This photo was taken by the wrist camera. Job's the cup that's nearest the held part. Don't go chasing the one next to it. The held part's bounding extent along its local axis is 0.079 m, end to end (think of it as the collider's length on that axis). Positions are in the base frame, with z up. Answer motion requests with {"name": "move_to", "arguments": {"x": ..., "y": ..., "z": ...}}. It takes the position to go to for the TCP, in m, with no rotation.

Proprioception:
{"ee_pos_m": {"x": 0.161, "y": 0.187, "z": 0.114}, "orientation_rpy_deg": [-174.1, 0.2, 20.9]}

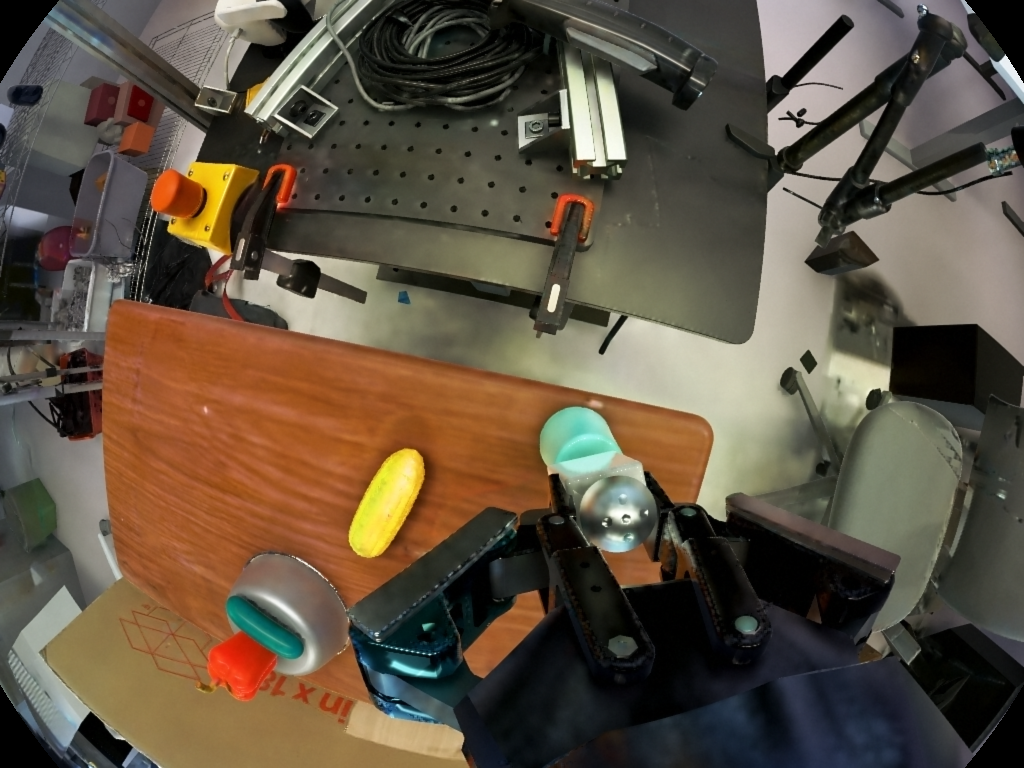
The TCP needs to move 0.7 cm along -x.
{"name": "move_to", "arguments": {"x": 0.154, "y": 0.187, "z": 0.114}}
